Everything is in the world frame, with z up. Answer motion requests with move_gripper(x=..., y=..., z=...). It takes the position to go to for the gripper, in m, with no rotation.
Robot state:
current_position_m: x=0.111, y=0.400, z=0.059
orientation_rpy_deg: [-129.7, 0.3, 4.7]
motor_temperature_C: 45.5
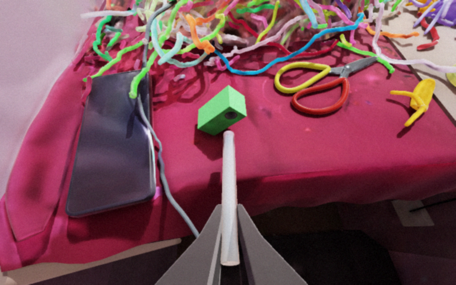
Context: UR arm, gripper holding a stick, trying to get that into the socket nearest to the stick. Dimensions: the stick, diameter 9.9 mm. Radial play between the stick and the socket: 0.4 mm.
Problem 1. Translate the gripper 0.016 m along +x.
move_gripper(x=0.127, y=0.400, z=0.059)
